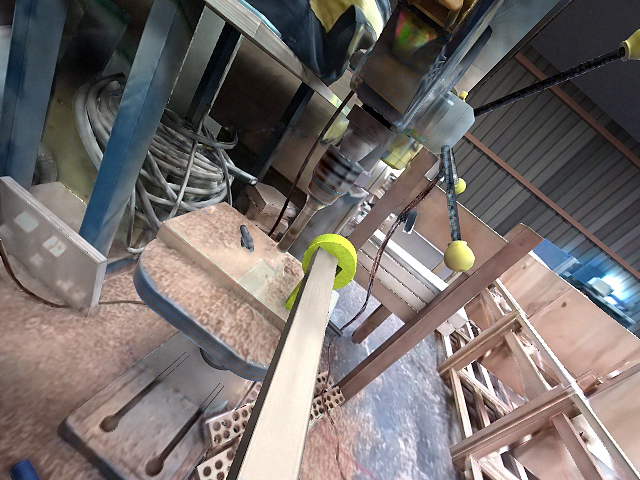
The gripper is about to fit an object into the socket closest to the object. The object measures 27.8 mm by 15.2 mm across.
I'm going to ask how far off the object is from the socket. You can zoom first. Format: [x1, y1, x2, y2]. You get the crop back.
[290, 190, 390, 290]
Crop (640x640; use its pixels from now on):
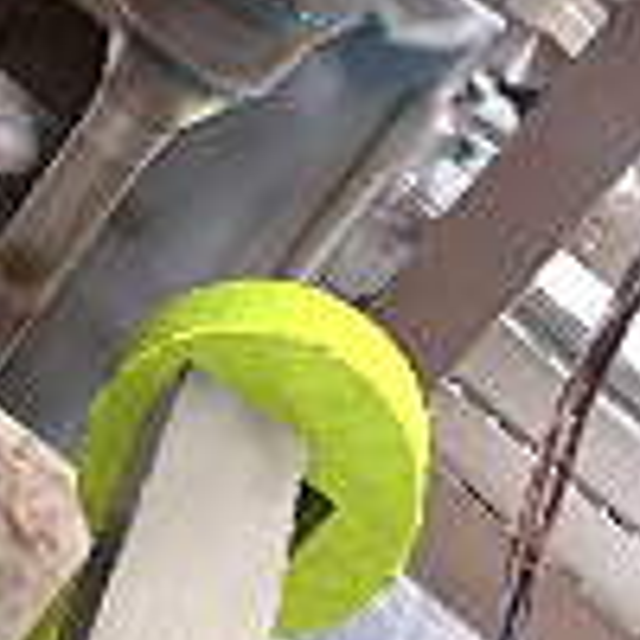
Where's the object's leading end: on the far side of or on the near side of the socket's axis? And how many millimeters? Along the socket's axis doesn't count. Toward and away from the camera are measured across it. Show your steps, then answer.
Leading end at (225, 429), socket at (246, 489)
Gap along the axis ≈ 0.3 mm
Pushed straight in, it lands at (225, 428)
Its miss has a component of 52.2 px to the near side
Scale that way ≈ 4.73 px/mm
Offset = 52.2 / 4.73 = 11.0 mm
Final answer: 11.0 mm to the near side
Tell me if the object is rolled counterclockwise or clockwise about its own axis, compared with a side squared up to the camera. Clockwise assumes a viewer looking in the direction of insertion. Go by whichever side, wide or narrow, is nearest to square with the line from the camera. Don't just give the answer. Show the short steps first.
Across its leading end, its midline runs from (165, 386) to (283, 471)
Square to the camera, that would run from (153, 408) to (296, 449)
So it's rolled about 22° clockwise
Final answer: clockwise
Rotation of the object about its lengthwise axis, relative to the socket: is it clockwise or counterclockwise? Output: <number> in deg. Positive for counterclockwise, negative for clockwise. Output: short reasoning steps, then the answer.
Across its leading end, its midline runs from (165, 386) to (283, 471)
Matched to the socket, that would run from (167, 383) to (281, 473)
So it's rolled about 3° counterclockwise
Final answer: 3
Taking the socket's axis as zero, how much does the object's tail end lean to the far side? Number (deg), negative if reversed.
0
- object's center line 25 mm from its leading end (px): (207, 490)
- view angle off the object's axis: 26°
